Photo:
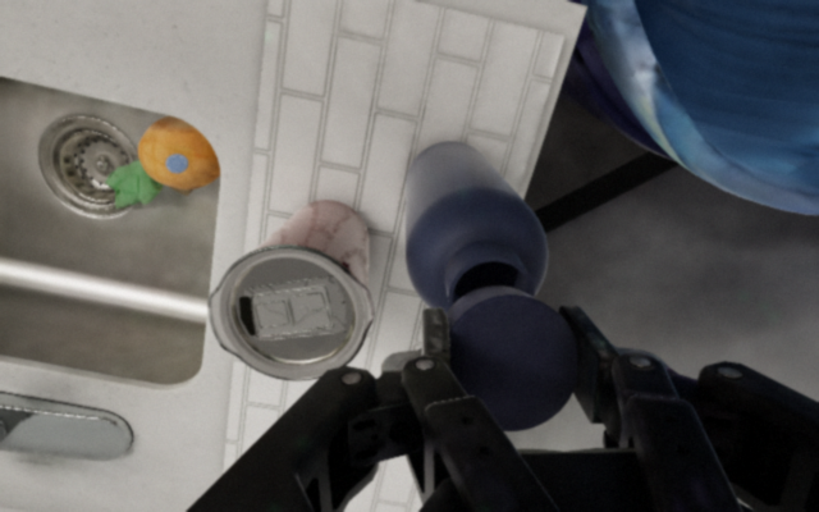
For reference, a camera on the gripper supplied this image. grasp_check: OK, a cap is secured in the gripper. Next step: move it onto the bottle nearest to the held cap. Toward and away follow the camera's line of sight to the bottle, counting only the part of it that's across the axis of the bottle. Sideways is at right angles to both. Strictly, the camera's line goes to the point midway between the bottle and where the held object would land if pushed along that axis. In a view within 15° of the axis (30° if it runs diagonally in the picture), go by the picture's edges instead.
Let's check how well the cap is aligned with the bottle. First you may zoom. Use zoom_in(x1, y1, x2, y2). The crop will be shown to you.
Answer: zoom_in(380, 210, 650, 480)
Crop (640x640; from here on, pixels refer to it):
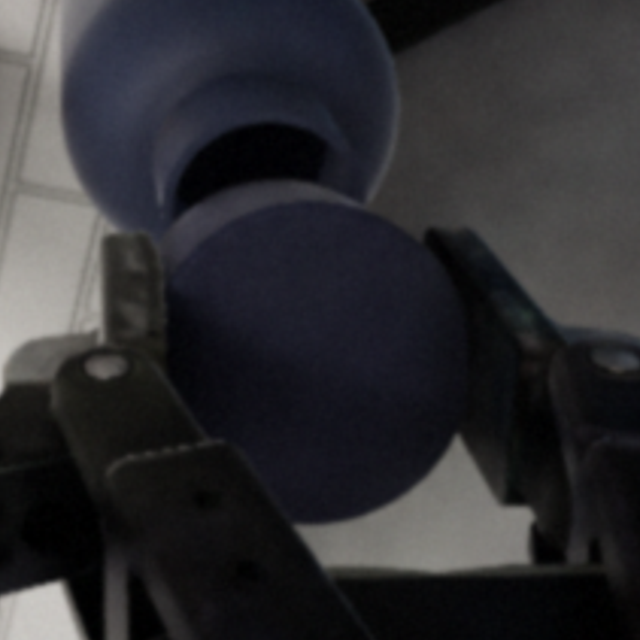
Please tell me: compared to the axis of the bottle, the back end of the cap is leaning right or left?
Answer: right
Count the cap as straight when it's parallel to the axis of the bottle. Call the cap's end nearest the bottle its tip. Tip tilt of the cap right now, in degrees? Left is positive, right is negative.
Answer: +6°
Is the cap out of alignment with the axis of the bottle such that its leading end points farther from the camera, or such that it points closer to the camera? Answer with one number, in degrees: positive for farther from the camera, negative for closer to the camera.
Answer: 17
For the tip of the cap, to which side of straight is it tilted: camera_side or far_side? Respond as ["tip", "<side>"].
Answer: ["tip", "far_side"]
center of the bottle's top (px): (264, 206)
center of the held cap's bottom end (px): (274, 317)
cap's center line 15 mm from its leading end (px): (293, 342)
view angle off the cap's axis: 16°
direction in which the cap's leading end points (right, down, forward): [0.00, -0.05, 1.00]
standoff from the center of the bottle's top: 3.42 cm
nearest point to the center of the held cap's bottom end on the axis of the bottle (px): (301, 305)
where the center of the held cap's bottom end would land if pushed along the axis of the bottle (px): (241, 217)
